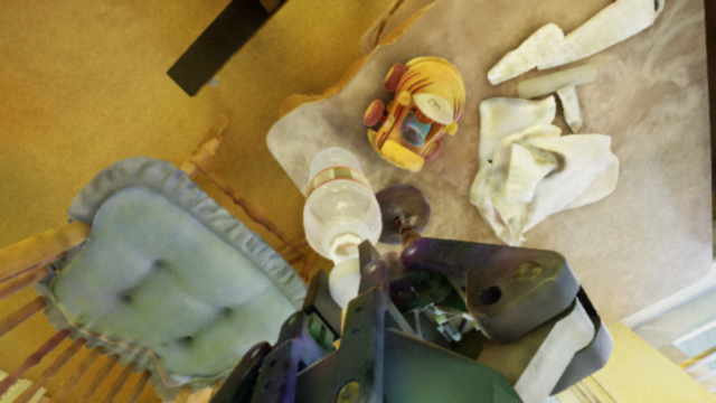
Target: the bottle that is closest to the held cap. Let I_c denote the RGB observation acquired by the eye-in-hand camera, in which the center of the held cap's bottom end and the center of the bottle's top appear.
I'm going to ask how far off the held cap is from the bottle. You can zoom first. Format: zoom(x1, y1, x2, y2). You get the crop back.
zoom(310, 190, 430, 310)
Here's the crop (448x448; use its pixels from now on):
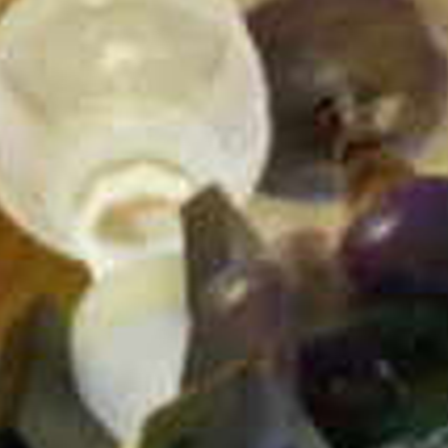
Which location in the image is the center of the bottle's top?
(143, 240)
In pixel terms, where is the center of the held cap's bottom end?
(164, 330)
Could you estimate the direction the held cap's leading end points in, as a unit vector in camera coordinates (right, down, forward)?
[-0.13, -0.39, 0.91]
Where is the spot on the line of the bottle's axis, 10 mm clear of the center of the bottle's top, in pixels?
(148, 274)
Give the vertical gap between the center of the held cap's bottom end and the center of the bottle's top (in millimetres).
29.6 mm
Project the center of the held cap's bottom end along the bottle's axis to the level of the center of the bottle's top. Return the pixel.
(146, 222)
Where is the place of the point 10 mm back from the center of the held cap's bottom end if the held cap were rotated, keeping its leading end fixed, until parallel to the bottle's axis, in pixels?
(172, 376)
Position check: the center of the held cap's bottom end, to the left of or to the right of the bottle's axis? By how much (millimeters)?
right, 1.1 mm
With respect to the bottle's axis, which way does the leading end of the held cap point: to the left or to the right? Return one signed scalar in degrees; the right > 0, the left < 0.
-0.7
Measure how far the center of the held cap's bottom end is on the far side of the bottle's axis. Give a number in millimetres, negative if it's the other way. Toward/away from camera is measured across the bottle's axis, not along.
-3.6
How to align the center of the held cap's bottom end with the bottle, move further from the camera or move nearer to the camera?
further
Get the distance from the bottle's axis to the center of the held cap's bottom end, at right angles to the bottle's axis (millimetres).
3.8 mm
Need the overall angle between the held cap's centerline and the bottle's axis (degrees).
0.8°
